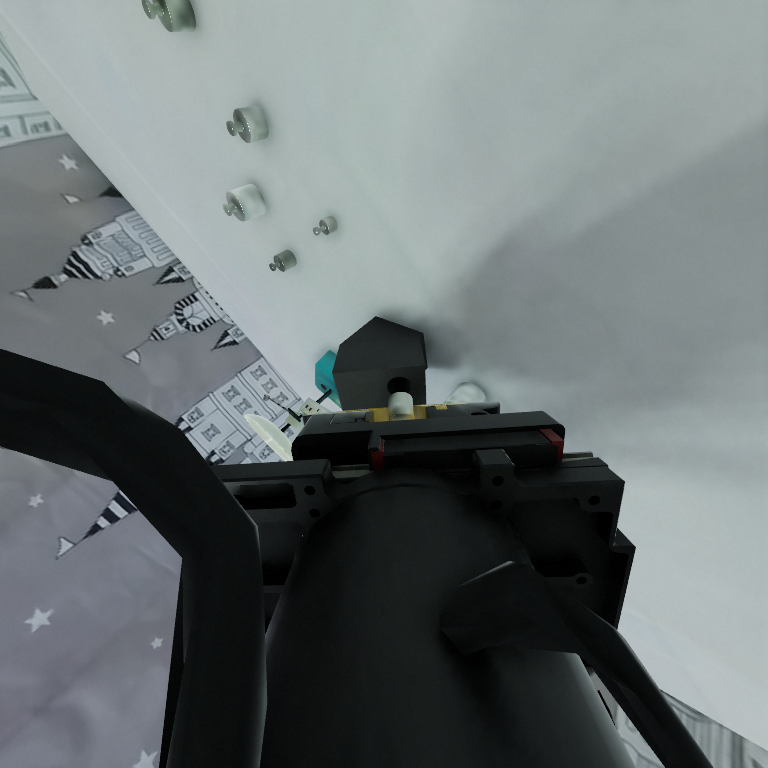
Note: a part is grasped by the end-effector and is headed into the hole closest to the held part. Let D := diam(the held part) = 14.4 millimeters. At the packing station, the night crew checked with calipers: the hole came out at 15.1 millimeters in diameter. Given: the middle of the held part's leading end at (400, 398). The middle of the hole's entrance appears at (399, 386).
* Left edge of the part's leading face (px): (387, 399)
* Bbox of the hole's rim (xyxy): [386, 376, 411, 396]
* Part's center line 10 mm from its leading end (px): (401, 413)
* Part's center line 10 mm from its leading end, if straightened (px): (400, 410)
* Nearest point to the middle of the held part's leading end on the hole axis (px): (399, 396)

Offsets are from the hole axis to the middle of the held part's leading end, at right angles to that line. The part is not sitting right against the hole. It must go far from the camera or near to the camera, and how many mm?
Near to the camera, by 1.6 mm.

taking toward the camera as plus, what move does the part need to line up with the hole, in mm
+1.6 mm

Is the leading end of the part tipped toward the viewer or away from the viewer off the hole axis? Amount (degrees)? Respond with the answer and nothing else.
14 deg toward

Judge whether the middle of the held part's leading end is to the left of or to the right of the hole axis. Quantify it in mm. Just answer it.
0.1 mm right

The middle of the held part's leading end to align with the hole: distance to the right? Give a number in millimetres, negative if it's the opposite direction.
-0.1
